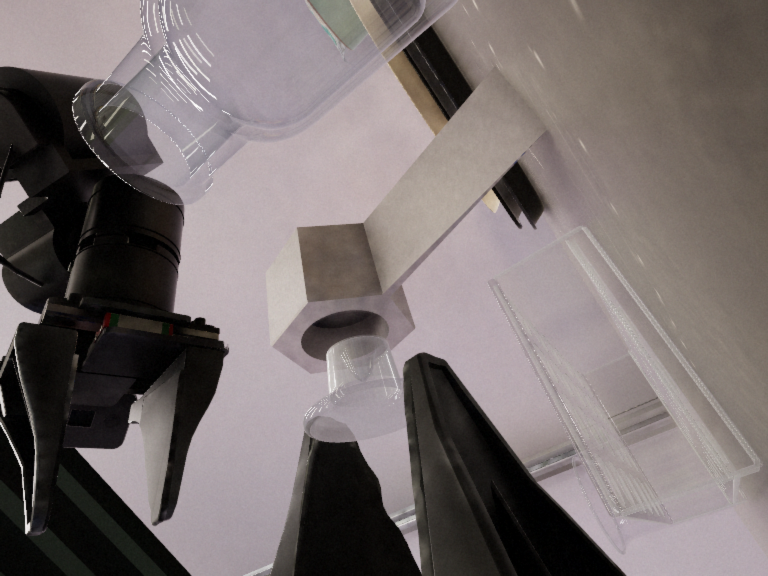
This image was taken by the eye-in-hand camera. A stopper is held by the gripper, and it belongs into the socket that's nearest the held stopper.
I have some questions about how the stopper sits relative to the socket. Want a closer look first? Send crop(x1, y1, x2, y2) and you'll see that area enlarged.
crop(270, 280, 440, 450)
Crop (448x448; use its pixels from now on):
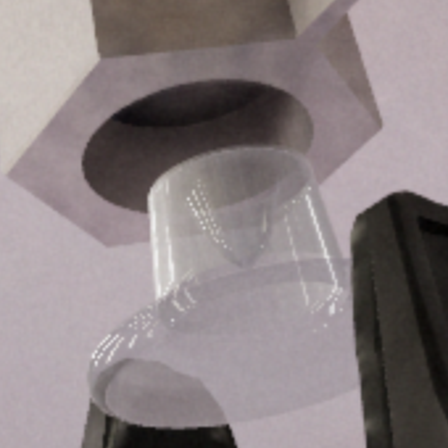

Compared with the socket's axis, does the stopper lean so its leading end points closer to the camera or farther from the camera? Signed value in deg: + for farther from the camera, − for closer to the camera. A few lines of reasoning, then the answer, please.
If it were straight, the stopper would be seen about 59° from end-on
It's seen about 64° from end-on
Its tail end leans 64 - 59 = 5° farther from the camera, so its leading end points closer to the camera
Answer: -5

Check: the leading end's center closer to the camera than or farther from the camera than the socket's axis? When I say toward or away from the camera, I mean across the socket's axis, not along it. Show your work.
Leading end at (230, 186), socket at (199, 151)
Gap along the axis ≈ 3.1 mm
Pushed straight in, it lands at (226, 165)
Its miss has a component of 18.7 px farther from the camera
Scale that way ≈ 4.52 px/mm
Offset = 18.7 / 4.52 = 4.1 mm
Answer: farther

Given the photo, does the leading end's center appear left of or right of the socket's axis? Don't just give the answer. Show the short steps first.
Leading end at (230, 186), socket at (199, 151)
Gap along the axis ≈ 3.1 mm
Pushed straight in, it lands at (226, 165)
Its miss has a component of 23.2 px right
Scale that way ≈ 8.36 px/mm
Offset = 23.2 / 8.36 = 2.8 mm
Answer: right
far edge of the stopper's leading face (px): (237, 221)
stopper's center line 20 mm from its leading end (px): (264, 346)
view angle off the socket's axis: 57°
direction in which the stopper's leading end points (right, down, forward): [-0.22, -0.80, 0.55]
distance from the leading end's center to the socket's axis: 5.0 mm
